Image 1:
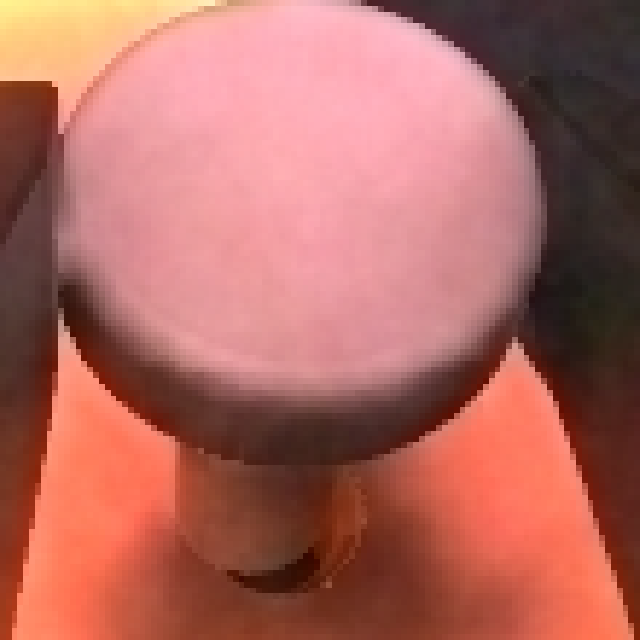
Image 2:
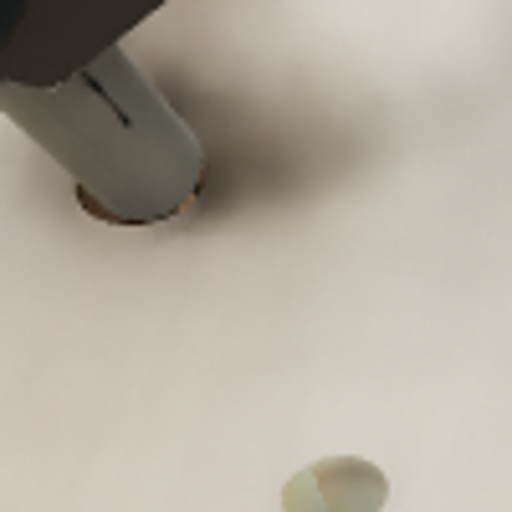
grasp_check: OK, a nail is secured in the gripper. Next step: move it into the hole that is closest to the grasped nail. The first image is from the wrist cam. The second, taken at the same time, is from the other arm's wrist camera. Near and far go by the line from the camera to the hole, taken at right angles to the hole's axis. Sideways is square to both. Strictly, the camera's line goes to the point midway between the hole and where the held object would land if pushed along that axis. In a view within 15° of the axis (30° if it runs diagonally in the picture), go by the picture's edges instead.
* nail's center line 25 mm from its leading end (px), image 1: [270, 385]
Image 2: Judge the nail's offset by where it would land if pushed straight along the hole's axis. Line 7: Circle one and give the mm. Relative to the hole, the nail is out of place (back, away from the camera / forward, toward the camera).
Forward, toward the camera, 4.1 mm
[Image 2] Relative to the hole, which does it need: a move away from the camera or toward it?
away
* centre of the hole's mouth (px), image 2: [140, 179]
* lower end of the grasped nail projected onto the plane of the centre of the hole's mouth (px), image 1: [240, 509]
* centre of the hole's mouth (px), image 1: [284, 514]
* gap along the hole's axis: 4.5 mm
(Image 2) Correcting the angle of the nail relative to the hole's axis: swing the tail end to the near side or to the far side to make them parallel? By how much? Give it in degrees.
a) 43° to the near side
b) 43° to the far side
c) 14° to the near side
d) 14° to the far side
d
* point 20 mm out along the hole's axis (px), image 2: [86, 53]
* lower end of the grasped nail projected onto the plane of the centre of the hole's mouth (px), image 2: [160, 196]
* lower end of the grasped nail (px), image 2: [149, 169]
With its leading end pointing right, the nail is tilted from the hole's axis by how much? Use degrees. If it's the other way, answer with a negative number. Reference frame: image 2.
+14
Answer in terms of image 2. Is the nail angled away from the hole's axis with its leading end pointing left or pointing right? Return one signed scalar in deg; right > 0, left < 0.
+14
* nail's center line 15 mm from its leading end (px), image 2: [89, 108]
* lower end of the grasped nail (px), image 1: [249, 505]
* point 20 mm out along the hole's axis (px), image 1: [334, 496]
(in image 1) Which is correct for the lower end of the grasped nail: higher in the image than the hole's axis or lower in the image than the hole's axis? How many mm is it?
0.5 mm higher
